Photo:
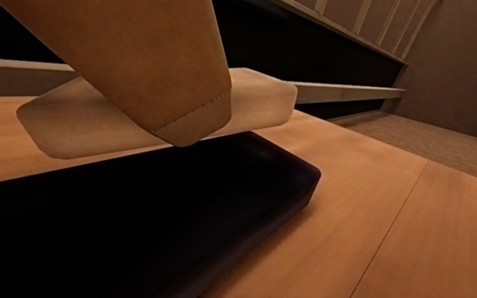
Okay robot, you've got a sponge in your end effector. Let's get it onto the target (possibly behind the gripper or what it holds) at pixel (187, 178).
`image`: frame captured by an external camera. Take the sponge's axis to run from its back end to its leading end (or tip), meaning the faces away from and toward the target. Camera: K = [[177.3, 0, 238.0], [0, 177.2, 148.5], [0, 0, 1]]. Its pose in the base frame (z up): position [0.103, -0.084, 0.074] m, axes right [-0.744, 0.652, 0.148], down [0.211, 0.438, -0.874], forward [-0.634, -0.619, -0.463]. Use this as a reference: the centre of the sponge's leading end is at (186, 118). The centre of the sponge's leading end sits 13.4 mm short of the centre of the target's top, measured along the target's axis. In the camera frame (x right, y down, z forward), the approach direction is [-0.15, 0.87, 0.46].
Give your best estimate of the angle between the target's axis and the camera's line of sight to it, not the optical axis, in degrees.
51.9°
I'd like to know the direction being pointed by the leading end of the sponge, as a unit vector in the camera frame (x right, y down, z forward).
[-0.02, 0.85, 0.53]
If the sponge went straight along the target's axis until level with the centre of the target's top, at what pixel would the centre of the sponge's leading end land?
(186, 140)
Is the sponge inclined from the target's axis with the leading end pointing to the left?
No
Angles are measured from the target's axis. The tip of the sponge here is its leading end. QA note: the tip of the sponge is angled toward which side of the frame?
Right
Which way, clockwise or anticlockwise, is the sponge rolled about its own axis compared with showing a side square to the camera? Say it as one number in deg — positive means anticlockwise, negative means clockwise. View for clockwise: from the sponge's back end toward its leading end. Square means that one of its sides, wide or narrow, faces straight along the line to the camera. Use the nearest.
+4.0
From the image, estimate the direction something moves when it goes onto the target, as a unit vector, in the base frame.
[0.00, 0.00, -1.00]
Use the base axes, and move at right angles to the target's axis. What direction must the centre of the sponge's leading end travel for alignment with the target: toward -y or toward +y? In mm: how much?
+y, 32 mm
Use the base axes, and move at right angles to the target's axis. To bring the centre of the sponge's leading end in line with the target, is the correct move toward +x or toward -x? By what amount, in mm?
+x, 16 mm
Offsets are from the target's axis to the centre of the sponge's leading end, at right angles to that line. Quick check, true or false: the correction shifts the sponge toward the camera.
True
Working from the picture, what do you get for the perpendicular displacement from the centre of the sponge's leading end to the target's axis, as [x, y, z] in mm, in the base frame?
[15.5, 31.6, 0.0]
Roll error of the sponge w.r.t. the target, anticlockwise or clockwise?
Clockwise
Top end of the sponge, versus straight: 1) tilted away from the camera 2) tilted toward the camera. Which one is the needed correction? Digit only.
1
